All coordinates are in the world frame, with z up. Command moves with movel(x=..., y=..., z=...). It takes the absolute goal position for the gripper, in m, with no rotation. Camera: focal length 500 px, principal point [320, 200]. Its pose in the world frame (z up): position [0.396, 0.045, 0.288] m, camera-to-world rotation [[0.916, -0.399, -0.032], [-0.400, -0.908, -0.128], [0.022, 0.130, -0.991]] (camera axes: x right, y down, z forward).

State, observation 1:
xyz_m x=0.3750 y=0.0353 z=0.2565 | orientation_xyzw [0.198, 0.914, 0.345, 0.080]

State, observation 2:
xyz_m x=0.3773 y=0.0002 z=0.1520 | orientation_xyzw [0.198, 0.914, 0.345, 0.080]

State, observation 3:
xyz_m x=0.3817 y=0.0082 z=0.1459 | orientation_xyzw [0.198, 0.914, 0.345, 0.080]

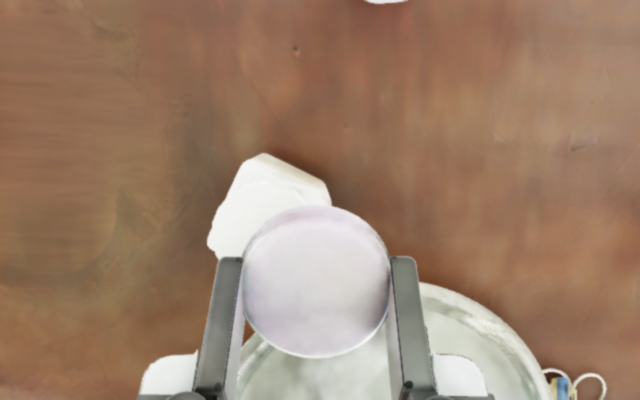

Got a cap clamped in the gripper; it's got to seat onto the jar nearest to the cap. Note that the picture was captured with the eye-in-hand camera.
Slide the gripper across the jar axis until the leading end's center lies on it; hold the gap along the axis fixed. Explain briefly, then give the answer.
Now at x=0.3817 y=0.0082 z=0.1459
Move by x=-0.0159 y=0.0113 z=0.0000
x: 0.3817 - 0.0159 = 0.3658
y: 0.0082 + 0.0113 = 0.0195
z: 0.1459 + 0.0000 = 0.1459
Answer: movel(x=0.3658, y=0.0195, z=0.1459)
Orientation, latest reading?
[0.198, 0.914, 0.345, 0.080]
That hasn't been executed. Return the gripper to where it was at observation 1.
movel(x=0.3750, y=0.0353, z=0.2565)
